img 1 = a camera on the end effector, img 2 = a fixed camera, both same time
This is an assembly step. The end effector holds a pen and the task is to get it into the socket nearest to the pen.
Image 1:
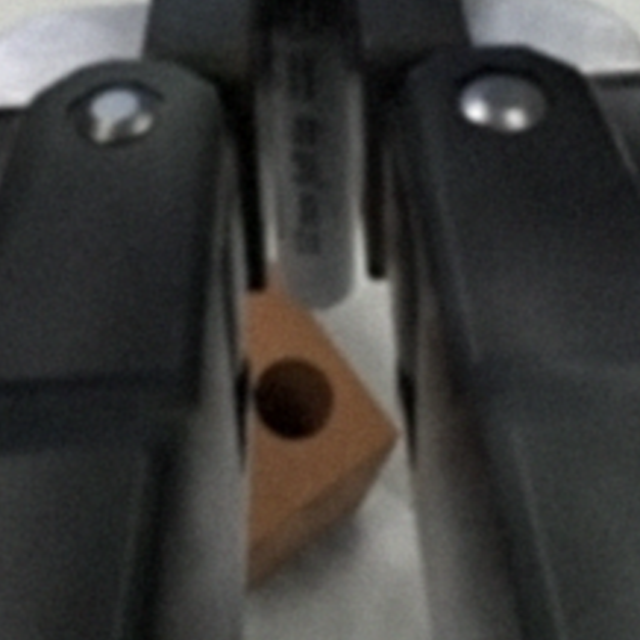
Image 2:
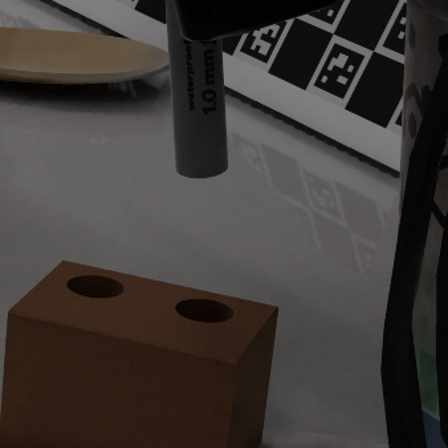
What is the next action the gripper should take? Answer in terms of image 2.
Tilt the pen's rear end 9° right and 7° farther from the camera, pivoting on its leading end. Shift the pen 3.9 mm right and 1.8 mm closer to the camera. Then slide it straight in.
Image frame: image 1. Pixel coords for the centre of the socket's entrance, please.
(293, 398)
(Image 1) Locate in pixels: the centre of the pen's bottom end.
(317, 271)
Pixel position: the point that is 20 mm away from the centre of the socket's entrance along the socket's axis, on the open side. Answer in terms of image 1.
(316, 338)
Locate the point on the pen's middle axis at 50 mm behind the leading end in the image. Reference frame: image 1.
(308, 25)
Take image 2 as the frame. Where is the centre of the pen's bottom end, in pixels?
(201, 166)
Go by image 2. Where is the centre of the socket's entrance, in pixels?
(204, 310)
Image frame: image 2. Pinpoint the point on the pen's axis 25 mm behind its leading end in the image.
(195, 54)
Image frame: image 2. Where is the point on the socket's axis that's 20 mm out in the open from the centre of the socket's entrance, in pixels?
(214, 222)
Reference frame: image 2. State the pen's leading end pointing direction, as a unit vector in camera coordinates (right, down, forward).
[0.08, 0.88, 0.48]
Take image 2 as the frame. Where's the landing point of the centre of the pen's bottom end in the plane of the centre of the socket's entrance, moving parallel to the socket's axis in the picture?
(186, 305)
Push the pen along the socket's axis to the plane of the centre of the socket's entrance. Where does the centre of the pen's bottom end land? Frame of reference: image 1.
(281, 372)
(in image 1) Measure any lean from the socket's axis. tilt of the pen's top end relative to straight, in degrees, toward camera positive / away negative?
+4°
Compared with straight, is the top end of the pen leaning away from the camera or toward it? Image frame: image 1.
Toward
